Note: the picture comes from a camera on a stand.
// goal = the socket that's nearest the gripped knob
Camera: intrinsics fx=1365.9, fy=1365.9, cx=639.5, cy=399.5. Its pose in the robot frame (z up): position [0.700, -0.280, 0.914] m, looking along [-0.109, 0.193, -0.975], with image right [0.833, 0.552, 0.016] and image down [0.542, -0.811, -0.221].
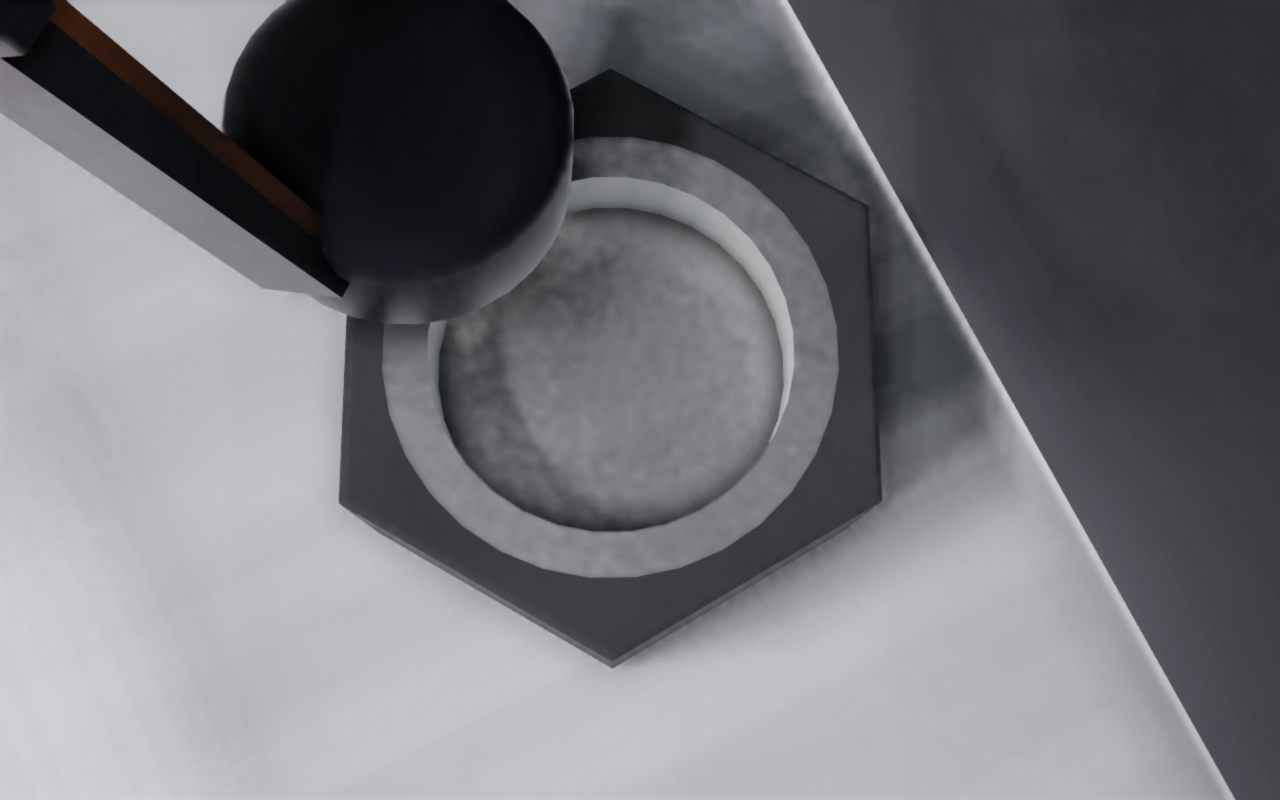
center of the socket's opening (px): [611, 349]
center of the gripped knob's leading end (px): [409, 177]
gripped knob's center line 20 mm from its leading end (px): [395, 102]
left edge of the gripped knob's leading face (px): [246, 207]
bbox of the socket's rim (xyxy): [427, 177, 793, 531]
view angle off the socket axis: 15 degrees
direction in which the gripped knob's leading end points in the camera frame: [-0.08, 0.30, 0.95]
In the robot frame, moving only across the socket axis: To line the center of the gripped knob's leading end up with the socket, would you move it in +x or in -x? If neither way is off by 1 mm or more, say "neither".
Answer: +x
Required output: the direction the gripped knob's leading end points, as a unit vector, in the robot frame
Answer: [0.00, -0.10, -0.99]
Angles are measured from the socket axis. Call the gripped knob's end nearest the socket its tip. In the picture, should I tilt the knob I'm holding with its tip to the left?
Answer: No
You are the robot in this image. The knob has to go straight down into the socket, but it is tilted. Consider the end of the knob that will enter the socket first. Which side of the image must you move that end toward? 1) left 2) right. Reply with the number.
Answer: 2
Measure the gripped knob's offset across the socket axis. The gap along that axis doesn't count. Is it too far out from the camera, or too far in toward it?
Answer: Too far out from the camera, 28.9 mm.
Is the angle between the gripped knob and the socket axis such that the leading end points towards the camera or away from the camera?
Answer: towards
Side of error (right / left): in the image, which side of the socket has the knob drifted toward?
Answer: Left
